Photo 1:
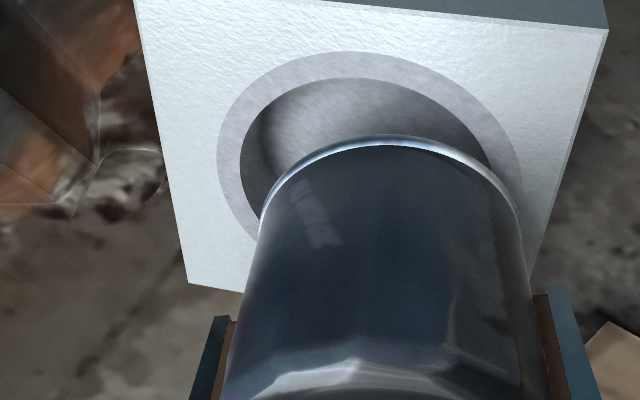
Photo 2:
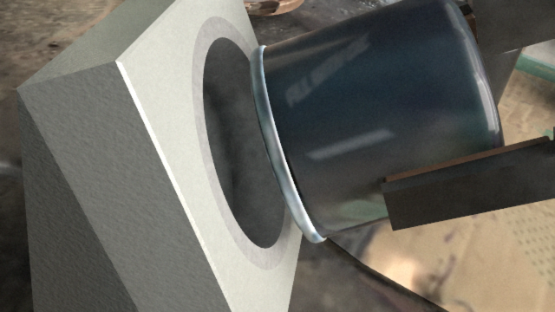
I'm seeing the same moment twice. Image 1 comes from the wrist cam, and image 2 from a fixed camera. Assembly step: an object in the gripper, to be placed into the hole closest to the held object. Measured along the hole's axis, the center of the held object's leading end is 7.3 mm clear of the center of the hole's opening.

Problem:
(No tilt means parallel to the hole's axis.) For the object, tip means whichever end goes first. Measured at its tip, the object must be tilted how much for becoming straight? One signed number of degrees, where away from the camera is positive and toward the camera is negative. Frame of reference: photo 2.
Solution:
+6°

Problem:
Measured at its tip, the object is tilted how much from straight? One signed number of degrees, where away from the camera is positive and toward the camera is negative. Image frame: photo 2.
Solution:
-6°

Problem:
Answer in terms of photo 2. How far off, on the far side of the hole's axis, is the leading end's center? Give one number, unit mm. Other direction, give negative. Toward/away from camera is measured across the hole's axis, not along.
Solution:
+11

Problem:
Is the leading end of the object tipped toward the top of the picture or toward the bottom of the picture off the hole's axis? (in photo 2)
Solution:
Down

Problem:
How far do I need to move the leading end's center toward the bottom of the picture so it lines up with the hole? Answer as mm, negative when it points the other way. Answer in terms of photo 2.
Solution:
-4

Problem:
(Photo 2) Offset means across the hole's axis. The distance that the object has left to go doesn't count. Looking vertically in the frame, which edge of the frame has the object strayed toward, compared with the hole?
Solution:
The bottom edge
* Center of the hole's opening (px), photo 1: (362, 191)
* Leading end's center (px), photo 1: (387, 237)
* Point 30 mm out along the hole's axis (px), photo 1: (339, 272)
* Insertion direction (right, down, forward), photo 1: [0.23, -0.64, 0.74]
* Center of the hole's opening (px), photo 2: (249, 142)
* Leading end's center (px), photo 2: (282, 146)
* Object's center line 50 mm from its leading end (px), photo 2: (429, 101)
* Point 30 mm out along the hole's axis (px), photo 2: (339, 121)
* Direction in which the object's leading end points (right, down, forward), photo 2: [-0.94, 0.29, 0.18]
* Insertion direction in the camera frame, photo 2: [-0.94, 0.20, 0.28]
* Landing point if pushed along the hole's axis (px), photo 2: (262, 151)
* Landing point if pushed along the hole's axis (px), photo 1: (391, 218)

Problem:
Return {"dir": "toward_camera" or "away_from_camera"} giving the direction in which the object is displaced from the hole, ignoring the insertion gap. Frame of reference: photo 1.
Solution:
{"dir": "away_from_camera"}

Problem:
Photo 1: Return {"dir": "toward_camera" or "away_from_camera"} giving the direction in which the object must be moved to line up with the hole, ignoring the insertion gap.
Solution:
{"dir": "toward_camera"}

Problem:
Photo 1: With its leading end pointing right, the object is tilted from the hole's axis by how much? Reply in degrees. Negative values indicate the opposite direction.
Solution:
-7

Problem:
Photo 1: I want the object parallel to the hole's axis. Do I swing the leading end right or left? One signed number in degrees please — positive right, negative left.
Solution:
+7
